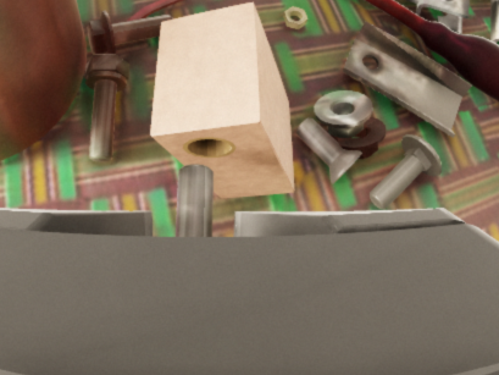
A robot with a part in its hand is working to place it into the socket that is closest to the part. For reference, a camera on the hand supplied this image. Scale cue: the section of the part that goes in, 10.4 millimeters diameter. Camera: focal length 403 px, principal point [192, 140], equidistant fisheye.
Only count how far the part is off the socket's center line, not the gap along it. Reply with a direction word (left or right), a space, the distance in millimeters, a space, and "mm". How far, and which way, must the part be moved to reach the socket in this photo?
right 3.7 mm
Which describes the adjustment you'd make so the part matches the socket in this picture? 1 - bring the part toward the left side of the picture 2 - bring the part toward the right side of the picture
2
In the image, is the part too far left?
Yes
